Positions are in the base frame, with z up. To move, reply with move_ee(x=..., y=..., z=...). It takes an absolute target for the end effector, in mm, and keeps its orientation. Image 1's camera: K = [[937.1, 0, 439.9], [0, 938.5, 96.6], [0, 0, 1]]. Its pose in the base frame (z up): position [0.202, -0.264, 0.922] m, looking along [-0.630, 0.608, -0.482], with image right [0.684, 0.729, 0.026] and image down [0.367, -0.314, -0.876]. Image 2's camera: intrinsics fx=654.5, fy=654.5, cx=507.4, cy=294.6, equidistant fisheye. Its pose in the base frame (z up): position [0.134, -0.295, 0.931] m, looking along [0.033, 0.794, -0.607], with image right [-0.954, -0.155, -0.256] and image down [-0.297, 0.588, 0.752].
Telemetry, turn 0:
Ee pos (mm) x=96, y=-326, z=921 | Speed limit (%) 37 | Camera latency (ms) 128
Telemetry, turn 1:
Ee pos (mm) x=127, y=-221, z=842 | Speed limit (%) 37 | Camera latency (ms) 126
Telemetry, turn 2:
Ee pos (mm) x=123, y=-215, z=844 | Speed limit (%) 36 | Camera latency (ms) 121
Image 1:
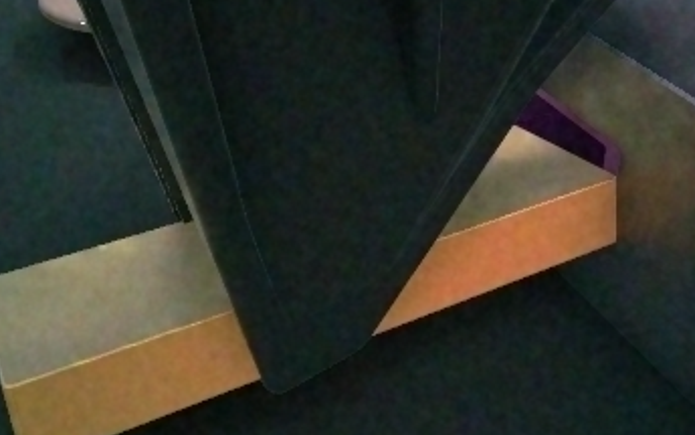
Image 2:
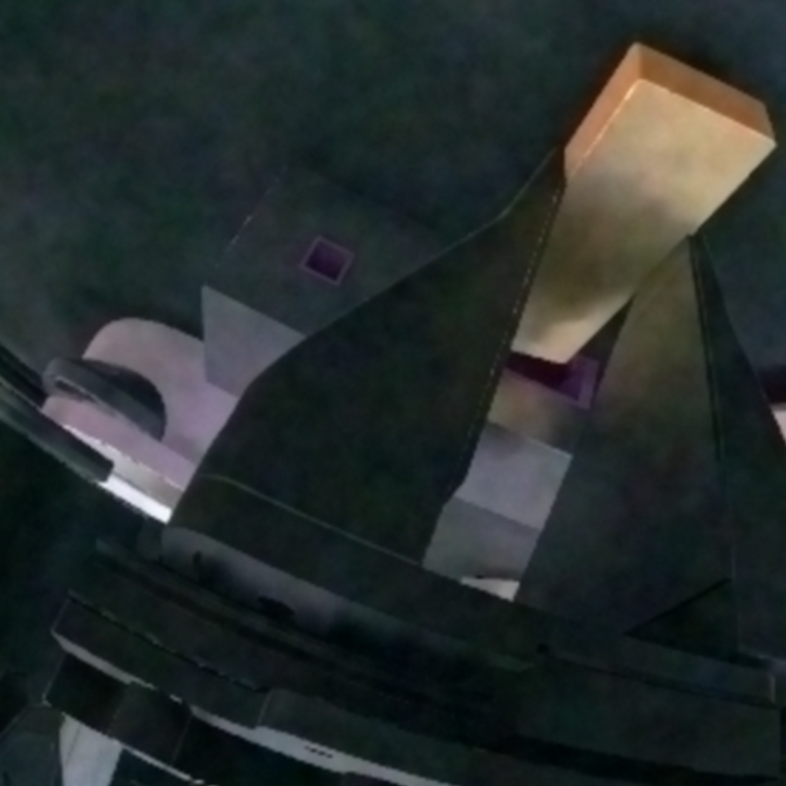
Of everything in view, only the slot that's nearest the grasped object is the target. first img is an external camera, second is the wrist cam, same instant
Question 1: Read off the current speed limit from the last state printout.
36%
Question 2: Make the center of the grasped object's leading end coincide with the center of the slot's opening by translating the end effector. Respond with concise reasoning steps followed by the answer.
Now at x=123, y=-215, z=844
Move by x=-5, y=2, z=4
x: 123 - 5 = 118
y: -215 + 2 = -213
z: 844 + 4 = 848
=> move_ee(x=118, y=-213, z=848)
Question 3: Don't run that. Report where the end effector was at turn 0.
x=96, y=-326, z=921
